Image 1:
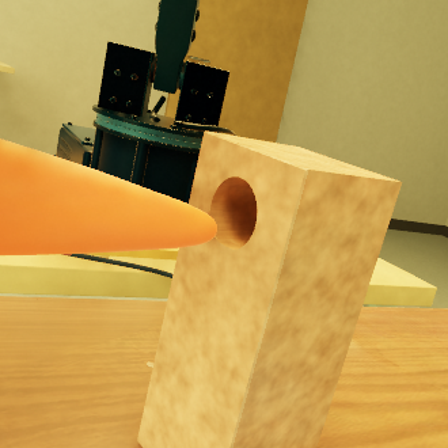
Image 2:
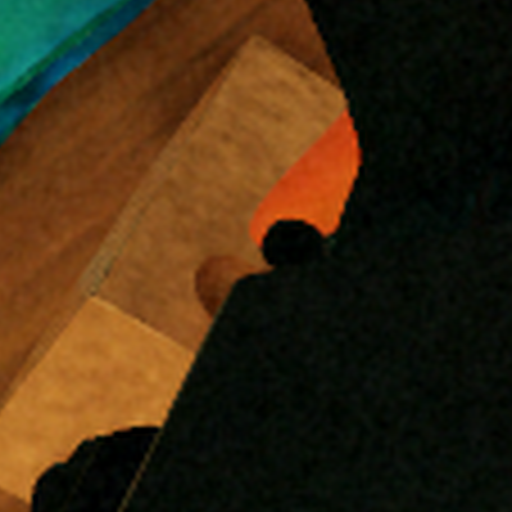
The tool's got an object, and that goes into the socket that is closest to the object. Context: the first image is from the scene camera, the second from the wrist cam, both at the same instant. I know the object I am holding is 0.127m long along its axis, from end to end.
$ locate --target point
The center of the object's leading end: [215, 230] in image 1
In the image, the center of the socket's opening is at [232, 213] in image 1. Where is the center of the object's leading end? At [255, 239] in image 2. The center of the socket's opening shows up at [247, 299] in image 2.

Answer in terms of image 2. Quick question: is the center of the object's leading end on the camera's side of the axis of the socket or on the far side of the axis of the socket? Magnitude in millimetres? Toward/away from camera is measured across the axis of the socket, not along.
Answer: 2 mm to the far side
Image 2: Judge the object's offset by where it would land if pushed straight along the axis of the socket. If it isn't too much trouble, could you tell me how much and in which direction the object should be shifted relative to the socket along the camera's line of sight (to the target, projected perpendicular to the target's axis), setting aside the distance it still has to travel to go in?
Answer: 2 mm toward the camera
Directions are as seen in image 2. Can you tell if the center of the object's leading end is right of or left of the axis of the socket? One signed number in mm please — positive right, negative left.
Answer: -5
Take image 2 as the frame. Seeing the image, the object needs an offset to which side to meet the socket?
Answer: The right
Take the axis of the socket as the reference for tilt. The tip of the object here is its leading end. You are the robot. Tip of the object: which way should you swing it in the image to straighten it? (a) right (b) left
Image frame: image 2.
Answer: a
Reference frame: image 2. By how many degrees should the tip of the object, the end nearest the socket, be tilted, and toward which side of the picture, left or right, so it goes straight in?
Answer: 14° to the right
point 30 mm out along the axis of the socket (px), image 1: [130, 208]
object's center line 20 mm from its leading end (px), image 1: [137, 219]
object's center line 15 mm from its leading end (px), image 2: [326, 189]
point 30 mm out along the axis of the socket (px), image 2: [356, 168]
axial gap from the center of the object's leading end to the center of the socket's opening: 8 mm
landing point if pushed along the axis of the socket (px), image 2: [227, 273]
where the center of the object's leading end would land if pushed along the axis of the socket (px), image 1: [240, 230]
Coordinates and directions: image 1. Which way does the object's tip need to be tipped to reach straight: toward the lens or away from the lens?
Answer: Away from the lens, by 13°.
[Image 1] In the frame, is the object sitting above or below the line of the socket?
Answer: Below
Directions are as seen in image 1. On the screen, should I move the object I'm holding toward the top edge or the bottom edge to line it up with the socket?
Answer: top
